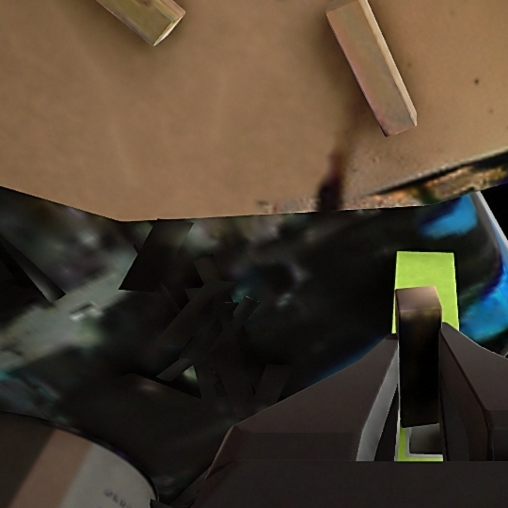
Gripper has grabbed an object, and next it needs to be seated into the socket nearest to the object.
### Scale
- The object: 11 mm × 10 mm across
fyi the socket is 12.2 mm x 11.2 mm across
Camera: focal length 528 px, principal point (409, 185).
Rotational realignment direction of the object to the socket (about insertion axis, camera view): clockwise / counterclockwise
clockwise
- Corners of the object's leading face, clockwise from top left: (397, 401), (434, 397), (440, 424), (401, 429)
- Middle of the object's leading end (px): (418, 412)
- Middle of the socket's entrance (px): (430, 435)
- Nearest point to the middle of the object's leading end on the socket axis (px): (431, 428)
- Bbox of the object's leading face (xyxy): [397, 397, 440, 429]
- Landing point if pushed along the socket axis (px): (417, 419)
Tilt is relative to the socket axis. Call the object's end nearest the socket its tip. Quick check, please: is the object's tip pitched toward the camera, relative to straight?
Yes
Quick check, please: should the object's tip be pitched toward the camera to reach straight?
No
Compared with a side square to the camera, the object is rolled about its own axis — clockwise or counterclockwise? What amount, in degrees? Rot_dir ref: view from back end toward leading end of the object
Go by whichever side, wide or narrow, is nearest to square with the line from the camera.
8° counterclockwise
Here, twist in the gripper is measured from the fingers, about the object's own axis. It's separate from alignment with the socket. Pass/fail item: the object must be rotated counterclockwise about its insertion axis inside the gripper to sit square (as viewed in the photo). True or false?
False
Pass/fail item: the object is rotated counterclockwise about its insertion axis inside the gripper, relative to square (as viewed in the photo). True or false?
True
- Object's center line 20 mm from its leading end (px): (418, 358)
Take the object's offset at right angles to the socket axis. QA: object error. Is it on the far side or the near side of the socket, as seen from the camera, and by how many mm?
Far side, 4.3 mm
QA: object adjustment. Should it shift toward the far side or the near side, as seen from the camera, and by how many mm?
Near side, 4.3 mm
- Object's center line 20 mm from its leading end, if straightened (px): (420, 368)
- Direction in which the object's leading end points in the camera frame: [0.01, 0.91, 0.41]
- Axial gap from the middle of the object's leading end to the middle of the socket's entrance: 3.5 mm
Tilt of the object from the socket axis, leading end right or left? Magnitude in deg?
2° right
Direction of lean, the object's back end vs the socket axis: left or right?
Left
